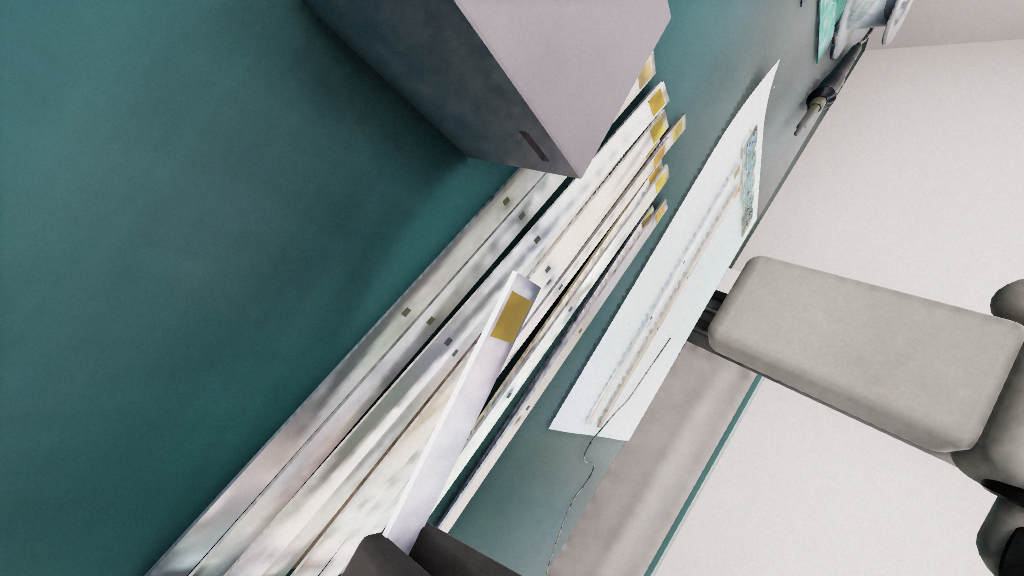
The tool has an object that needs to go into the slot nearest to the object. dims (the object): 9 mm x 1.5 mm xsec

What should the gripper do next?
Swing the object's back end 3 deg left and 2 deg away from the camera, pivoting on its leading end. Move the object 1.18 cm left and 0.48 cm away from the camera. Then push it straight in.
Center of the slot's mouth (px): [535, 147]
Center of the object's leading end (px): [527, 279]
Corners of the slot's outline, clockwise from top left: [518, 130], [526, 131], [550, 162], [542, 161]
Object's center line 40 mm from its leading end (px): [436, 464]
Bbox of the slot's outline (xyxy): [518, 130, 550, 162]
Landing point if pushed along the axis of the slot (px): [589, 168]
